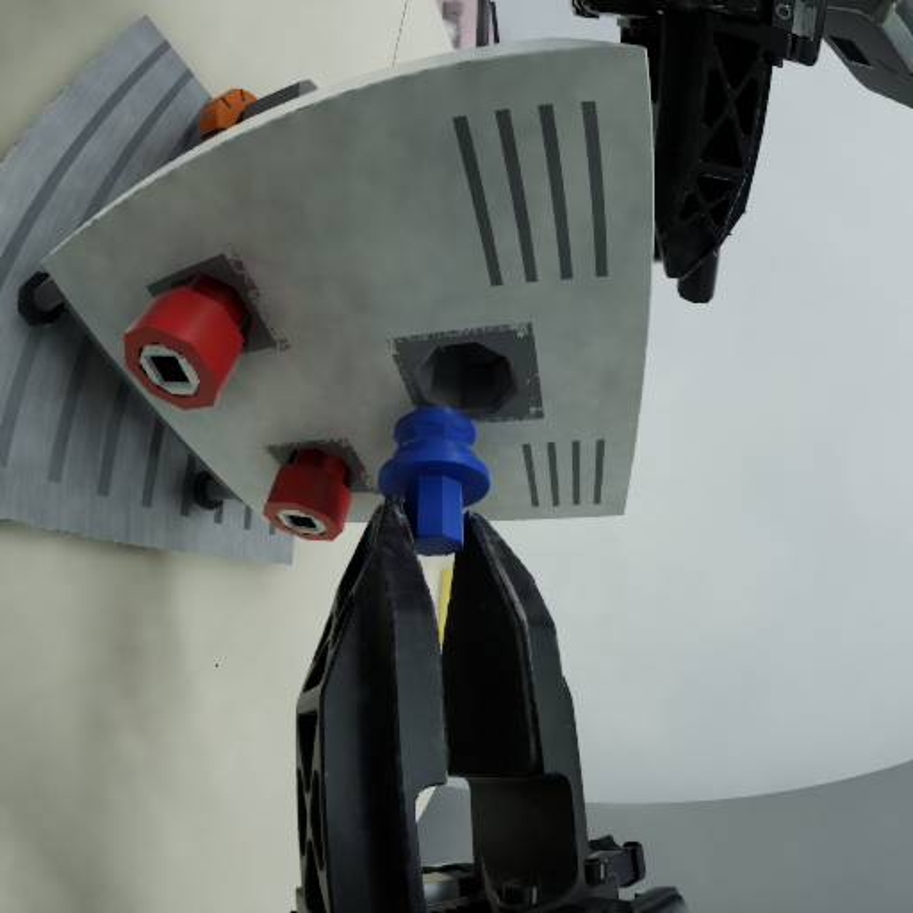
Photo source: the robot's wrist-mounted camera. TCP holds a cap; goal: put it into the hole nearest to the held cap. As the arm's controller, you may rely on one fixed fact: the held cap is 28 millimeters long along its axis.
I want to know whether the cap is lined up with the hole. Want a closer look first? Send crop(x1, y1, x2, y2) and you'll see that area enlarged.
crop(250, 320, 580, 650)
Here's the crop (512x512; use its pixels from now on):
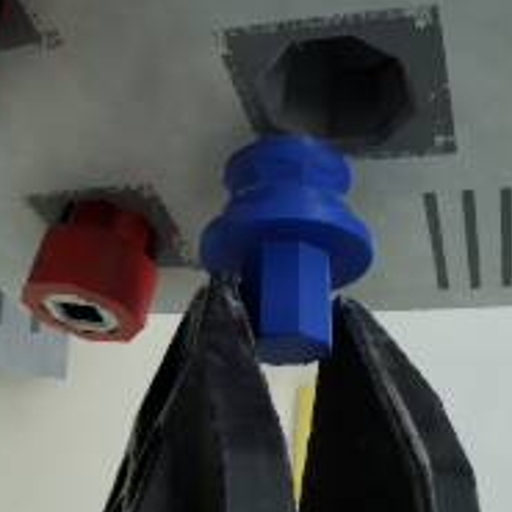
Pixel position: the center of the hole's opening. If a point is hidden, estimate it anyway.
(337, 93)
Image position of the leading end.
(286, 165)
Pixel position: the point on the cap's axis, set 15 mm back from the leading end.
(286, 258)
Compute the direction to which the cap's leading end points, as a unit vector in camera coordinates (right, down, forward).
[-0.02, -0.85, 0.52]
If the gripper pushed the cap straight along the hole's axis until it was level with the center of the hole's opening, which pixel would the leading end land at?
(290, 142)
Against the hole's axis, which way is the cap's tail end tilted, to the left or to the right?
Right
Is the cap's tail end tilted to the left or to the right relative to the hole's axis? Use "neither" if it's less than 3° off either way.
Right
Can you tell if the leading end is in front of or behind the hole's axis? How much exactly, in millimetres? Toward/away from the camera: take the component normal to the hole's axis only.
11.1 mm behind
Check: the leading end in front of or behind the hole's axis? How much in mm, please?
11.1 mm behind
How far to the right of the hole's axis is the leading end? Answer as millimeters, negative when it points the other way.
-5.5
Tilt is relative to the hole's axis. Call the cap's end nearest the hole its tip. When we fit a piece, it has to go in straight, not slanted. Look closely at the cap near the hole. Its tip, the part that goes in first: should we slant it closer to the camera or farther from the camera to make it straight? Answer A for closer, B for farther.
B
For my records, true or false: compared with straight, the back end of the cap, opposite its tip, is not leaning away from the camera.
False
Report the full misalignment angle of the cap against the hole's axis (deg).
8
